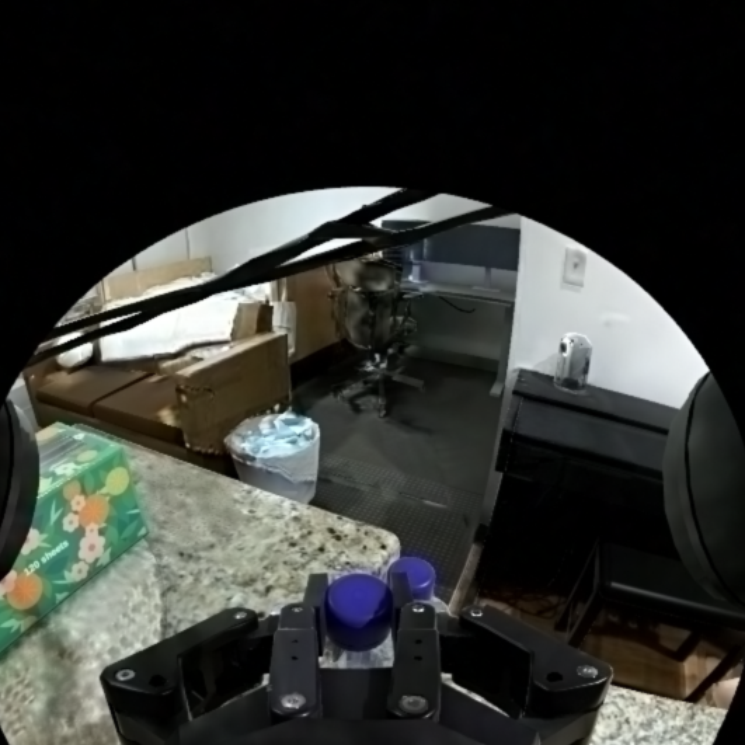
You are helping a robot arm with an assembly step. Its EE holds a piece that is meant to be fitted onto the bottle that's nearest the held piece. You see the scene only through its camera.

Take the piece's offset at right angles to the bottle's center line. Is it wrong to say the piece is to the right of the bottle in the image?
Yes
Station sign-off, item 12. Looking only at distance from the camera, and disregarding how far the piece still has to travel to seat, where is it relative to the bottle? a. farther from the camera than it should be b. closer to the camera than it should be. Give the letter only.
a
